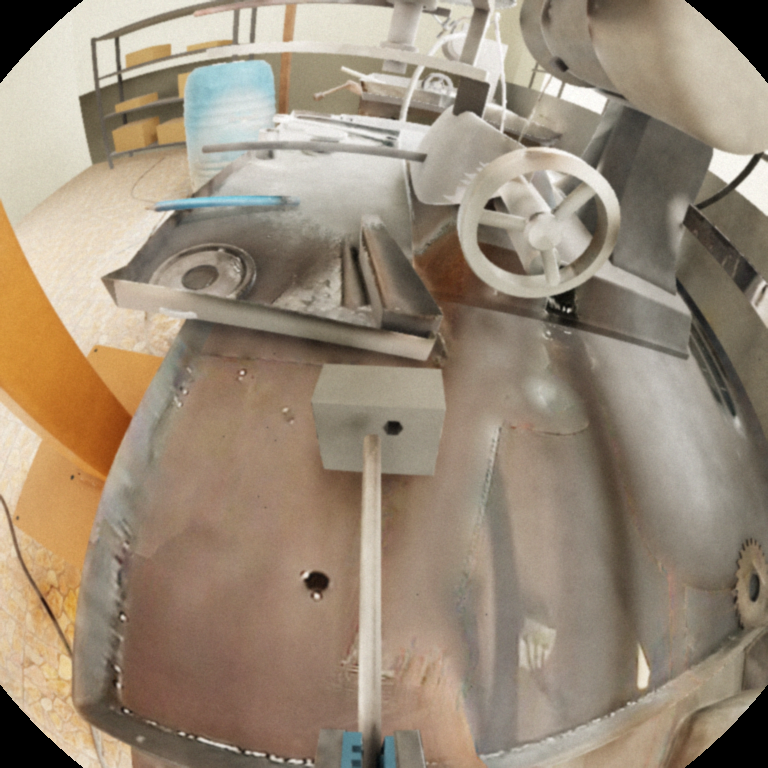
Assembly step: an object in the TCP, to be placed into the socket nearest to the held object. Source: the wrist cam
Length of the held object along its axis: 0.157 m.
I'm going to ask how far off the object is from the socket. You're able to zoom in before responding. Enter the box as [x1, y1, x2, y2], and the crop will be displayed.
[300, 380, 450, 530]
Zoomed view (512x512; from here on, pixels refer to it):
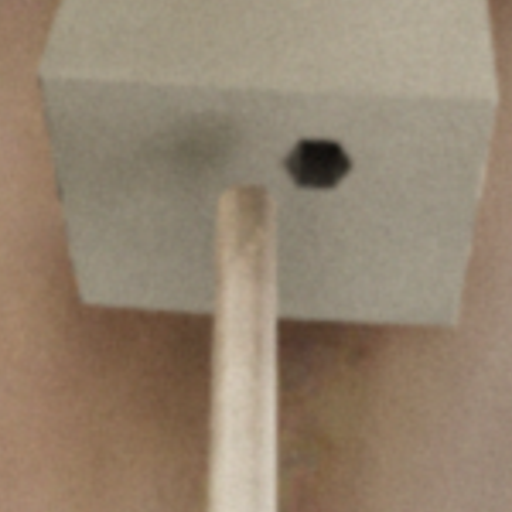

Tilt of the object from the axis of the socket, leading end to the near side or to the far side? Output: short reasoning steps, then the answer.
Leading end at (247, 199)
20 mm back along its center line: (244, 394)
If it were straight, that would be at (226, 373)
The difference has a component of 23.8 px to the far side
At about 6.38 px/mm, that's 23.8 / 6.38 = 3.7 mm
Its back end leans asin(3.7 / 20) = 11° that way, so its leading end points to the near side
=> near side

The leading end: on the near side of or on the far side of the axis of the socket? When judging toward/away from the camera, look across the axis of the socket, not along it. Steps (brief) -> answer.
Leading end at (247, 199), socket at (317, 164)
Gap along the axis ≈ 8.6 mm
Pushed straight in, it lands at (255, 136)
Its miss has a component of 22.1 px to the near side
Scale that way ≈ 6.98 px/mm
Offset = 22.1 / 6.98 = 3.2 mm
=> near side

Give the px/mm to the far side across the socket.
6.8

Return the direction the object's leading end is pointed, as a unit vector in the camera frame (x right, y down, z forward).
[0.00, -0.75, 0.66]

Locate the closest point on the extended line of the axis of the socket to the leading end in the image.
(313, 227)
